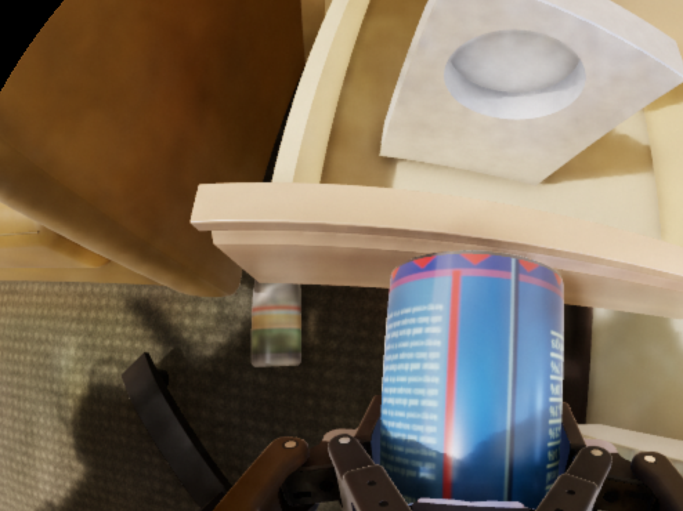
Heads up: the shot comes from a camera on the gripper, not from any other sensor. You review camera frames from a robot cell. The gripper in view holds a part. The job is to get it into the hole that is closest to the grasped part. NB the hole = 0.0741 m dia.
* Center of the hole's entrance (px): (514, 79)
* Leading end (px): (477, 281)
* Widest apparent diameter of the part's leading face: 171 px
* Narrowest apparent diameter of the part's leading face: 54 px
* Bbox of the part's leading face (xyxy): [391, 249, 562, 302]
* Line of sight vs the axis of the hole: 47°
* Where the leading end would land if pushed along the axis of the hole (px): (484, 81)
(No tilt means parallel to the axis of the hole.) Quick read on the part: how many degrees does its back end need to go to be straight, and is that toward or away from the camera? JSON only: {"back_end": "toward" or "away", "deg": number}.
{"back_end": "away", "deg": 5}
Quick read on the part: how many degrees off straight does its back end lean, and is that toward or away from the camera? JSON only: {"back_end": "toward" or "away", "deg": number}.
{"back_end": "toward", "deg": 5}
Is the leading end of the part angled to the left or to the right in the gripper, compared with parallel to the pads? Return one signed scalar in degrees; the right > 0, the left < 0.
-1
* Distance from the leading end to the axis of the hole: 16.1 mm
